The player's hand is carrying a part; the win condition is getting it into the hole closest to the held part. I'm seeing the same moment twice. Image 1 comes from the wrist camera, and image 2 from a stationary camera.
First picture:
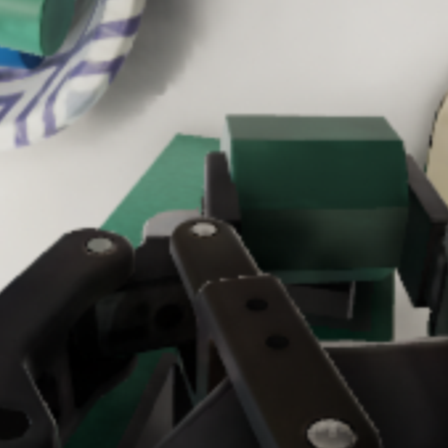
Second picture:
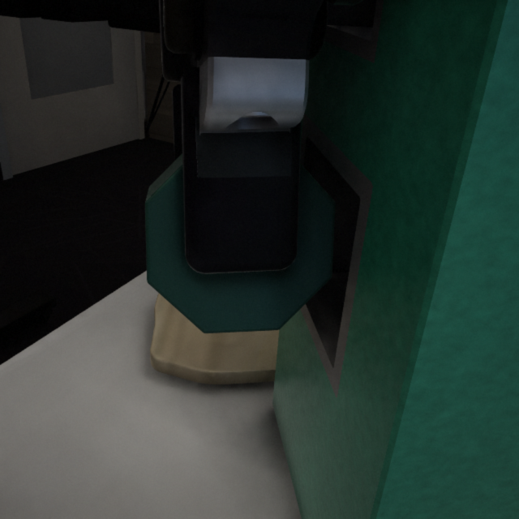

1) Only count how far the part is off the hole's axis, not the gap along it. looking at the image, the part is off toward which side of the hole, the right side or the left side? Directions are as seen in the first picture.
the right side
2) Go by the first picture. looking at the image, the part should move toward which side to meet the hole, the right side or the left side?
the left side
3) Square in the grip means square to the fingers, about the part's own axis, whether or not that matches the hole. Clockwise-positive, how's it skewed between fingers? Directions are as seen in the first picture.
-2°
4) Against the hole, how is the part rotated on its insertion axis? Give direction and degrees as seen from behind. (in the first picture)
Anticlockwise 17°
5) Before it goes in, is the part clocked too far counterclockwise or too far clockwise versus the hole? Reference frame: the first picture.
counterclockwise
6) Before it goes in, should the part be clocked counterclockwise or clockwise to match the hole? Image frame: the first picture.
clockwise
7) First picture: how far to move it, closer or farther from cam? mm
farther, 2 mm
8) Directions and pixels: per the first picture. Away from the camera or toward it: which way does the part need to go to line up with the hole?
away
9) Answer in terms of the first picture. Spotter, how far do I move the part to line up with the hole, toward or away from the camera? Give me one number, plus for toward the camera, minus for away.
-2 mm
